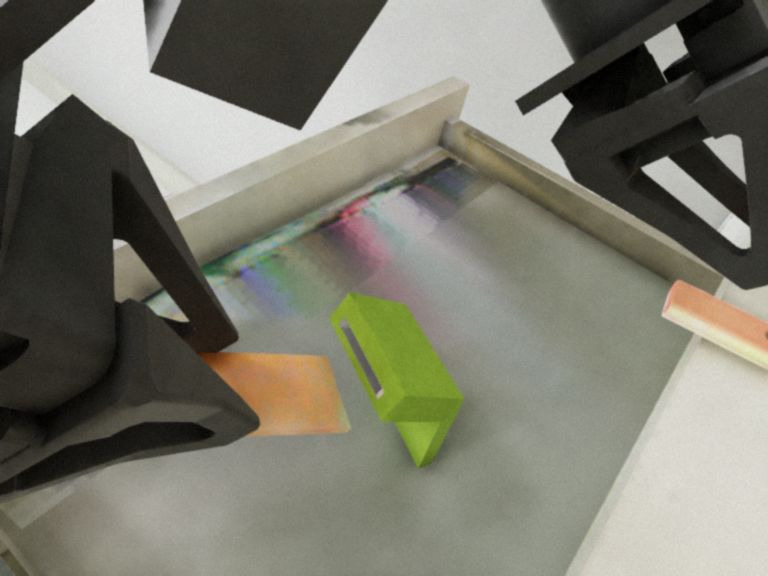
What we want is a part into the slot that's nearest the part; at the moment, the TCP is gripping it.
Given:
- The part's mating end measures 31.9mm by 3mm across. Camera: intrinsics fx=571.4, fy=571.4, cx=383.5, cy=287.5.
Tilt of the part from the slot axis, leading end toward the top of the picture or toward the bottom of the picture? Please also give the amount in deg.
up, 2.5°

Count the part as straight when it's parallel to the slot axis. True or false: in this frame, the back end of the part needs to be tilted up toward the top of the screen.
True

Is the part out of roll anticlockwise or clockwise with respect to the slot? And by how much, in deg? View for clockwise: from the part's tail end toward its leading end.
clockwise, 2.6°

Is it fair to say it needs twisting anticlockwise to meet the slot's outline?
Yes

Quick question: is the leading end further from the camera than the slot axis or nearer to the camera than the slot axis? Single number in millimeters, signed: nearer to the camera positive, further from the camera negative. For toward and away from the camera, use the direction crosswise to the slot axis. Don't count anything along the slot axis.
-7.4

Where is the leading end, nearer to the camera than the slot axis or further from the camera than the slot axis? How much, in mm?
further, 7.4 mm

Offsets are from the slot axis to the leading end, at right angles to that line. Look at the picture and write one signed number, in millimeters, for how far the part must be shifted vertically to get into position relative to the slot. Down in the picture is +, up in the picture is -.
-13.9 mm

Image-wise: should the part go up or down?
Up

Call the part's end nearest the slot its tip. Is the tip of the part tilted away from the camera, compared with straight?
No

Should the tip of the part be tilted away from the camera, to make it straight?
Yes
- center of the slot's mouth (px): (360, 356)
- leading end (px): (337, 392)
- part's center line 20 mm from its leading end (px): (287, 392)
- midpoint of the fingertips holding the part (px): (232, 386)
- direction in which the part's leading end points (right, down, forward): [0.81, 0.11, 0.57]
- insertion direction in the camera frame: [0.70, 0.16, 0.70]
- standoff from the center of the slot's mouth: 3.3 mm
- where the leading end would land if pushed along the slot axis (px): (343, 392)
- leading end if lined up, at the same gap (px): (353, 355)
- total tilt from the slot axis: 10.2°
